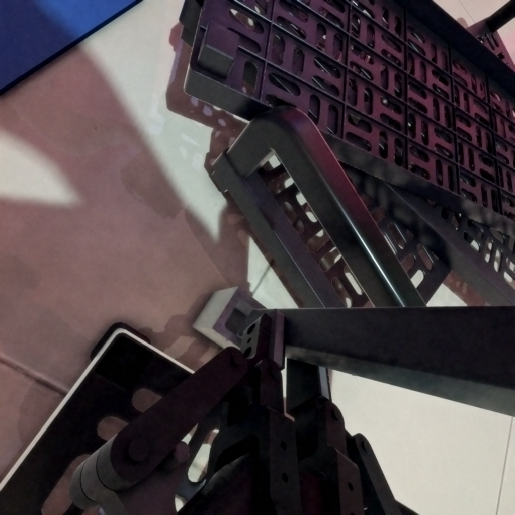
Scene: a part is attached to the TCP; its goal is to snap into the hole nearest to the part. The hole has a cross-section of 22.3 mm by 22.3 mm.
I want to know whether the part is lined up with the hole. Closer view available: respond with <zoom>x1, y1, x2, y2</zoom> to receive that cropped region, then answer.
<zoom>210, 270, 370, 430</zoom>
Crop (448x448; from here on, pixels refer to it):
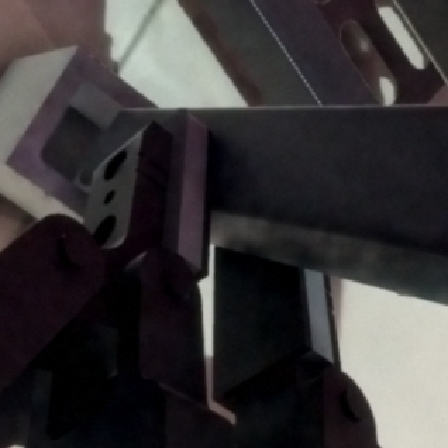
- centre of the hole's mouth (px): [97, 142]
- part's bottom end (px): [132, 166]
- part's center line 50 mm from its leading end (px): [245, 181]
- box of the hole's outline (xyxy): [36, 78, 153, 208]
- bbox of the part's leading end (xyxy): [76, 105, 186, 229]
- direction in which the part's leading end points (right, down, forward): [-0.43, 0.15, 0.89]
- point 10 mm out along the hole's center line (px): [114, 143]
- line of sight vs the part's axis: 26°
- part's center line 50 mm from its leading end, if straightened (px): [248, 176]
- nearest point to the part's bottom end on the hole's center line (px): [100, 142]
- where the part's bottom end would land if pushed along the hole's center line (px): [128, 166]

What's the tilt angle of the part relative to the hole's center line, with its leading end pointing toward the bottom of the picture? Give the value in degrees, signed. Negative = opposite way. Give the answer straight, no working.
-1

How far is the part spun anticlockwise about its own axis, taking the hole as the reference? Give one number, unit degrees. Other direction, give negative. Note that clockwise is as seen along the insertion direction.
0

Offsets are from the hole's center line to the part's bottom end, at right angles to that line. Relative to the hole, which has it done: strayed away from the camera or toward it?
away

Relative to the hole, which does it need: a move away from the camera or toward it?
toward

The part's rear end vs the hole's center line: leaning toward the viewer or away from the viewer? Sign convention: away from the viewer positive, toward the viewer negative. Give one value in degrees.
-1

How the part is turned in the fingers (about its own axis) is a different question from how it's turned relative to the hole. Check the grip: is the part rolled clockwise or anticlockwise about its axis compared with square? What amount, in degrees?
0°
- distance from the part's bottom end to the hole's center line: 10.3 mm
